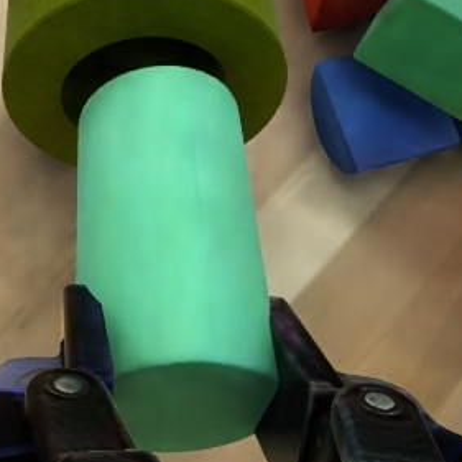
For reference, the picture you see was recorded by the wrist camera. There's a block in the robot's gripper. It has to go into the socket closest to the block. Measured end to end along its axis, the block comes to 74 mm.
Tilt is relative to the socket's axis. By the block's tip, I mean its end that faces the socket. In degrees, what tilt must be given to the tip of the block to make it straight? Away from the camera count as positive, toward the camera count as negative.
-6°

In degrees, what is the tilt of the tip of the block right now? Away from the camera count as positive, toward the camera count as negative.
+6°

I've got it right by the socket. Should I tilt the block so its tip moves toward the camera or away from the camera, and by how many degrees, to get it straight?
Tip toward the camera, 6°

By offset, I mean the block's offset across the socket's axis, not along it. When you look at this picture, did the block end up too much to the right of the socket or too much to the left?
right

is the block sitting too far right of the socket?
yes
